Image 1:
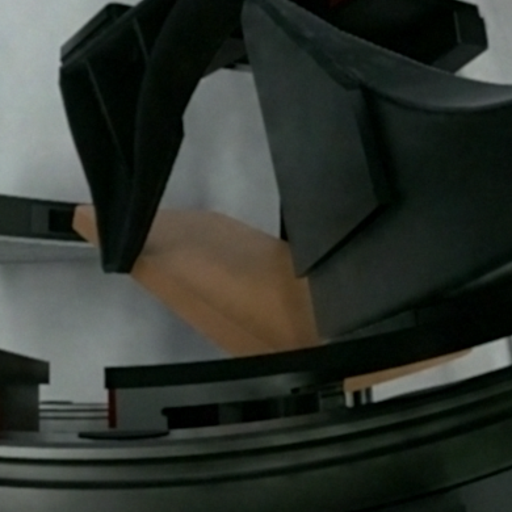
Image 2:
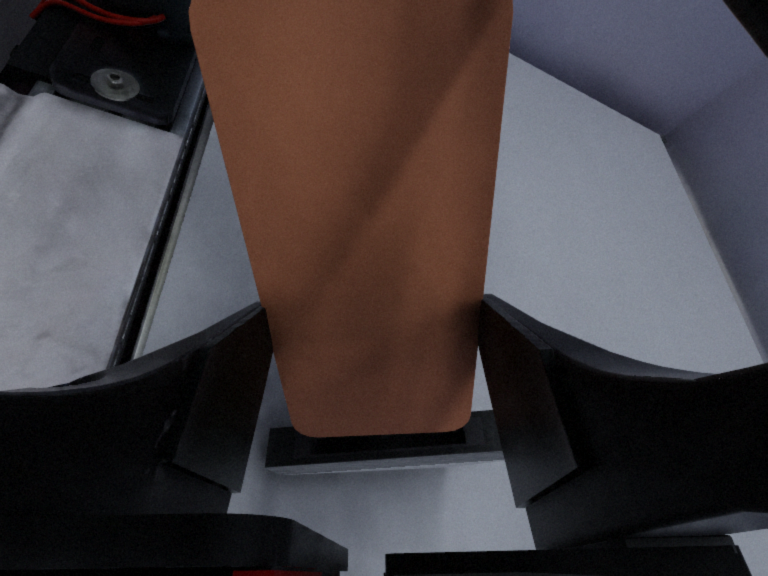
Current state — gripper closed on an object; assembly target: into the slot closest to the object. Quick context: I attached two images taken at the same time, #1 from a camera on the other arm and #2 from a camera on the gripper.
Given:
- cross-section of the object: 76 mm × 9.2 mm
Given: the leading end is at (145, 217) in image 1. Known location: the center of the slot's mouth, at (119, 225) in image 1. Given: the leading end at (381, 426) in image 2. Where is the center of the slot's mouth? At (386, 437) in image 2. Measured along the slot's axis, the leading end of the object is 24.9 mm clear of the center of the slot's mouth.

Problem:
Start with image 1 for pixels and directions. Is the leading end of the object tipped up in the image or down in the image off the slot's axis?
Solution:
Up
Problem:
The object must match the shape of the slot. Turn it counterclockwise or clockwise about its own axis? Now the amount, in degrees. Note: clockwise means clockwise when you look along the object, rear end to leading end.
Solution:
Clockwise, 1.5 deg
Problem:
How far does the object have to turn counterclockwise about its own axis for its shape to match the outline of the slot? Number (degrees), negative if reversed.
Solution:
-1.5
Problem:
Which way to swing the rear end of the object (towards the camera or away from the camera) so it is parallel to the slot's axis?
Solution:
Away
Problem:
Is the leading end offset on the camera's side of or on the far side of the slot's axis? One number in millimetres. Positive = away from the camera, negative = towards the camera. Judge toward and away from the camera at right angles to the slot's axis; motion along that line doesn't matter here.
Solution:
-2
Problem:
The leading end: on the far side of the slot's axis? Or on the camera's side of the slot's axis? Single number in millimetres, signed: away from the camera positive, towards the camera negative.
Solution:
-2
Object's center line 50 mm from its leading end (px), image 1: (201, 250)
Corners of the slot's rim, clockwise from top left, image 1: (49, 208), (181, 218), (182, 238), (48, 231)
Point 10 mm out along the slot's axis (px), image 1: (131, 223)
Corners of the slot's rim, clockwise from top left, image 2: (311, 432), (462, 420), (466, 443), (310, 454)
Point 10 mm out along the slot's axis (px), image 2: (382, 432)
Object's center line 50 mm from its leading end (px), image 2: (375, 339)
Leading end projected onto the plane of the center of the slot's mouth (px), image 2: (390, 440)
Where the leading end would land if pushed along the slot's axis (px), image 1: (115, 222)
